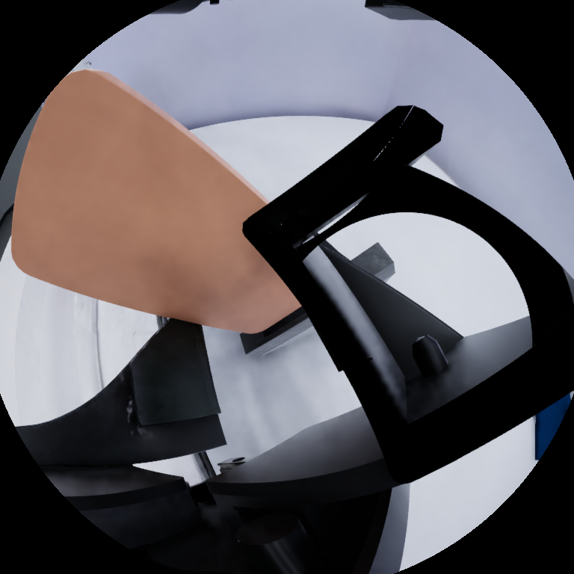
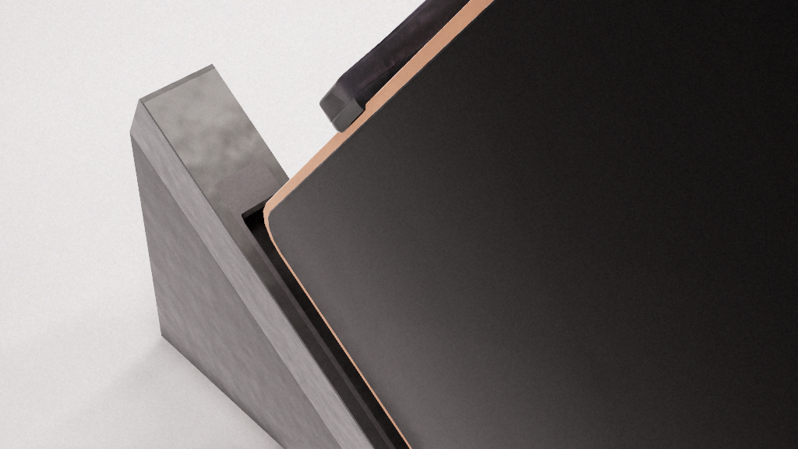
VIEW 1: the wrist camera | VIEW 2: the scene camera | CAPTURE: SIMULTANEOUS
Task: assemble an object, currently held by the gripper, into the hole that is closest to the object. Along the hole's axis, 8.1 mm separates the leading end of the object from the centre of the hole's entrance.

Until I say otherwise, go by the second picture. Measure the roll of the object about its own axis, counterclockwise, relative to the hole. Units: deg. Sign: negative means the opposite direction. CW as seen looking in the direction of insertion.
0
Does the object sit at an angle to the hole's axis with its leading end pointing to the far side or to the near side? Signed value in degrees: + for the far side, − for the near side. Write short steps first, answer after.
If it were straight, the object would be seen about 22° from end-on
It's seen about 23° from end-on
Its tail end leans 23 - 22 = 1° to the far side, so its leading end points to the near side
Final answer: -1
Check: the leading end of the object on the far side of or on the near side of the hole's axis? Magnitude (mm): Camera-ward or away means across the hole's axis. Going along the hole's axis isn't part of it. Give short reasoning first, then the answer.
The second picture: leading end at (366, 350), hole at (353, 344)
The first picture: leading end at (294, 304), hole at (301, 307)
Let g be the gap along the axis, d the offset away from the second picture's camera, and s the offset downward in the second picture
s ≈ 2.0 mm
In the second picture it looks 2.3 mm out along the axis: 0.36 g + 0.93 d - 0.01 s = 2.3
In the first picture it looks 5.8 mm out along the axis: 0.49 g - 0.53 d + 0.69 s = 5.8
Solving: g = 8.3 mm, d = -0.7 mm
Final answer: Near side, 0.7 mm
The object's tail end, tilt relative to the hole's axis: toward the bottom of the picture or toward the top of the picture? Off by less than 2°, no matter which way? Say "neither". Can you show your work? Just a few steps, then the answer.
Leading end at (366, 350)
50 mm back along its center line: (479, 318)
If it were straight, that would be at (474, 315)
The difference has a component of 4.6 px toward the bottom of the picture
At about 6.12 px/mm, that's 4.6 / 6.12 = 0.8 mm
Its tail end leans asin(0.8 / 50) = 1° that way, so its leading end points toward the top of the picture
Final answer: neither
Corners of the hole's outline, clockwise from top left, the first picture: (260, 325), (342, 272), (350, 283), (264, 337)
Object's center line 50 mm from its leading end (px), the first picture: (247, 284)
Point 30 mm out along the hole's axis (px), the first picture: (280, 296)
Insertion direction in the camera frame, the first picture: [0.50, 0.29, 0.81]
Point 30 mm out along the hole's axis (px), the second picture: (406, 326)
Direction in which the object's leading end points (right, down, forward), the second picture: [-0.41, 0.24, 0.88]
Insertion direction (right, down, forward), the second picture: [-0.39, 0.25, 0.89]
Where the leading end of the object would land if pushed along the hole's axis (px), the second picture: (353, 354)
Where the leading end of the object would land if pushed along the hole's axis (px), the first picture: (299, 306)
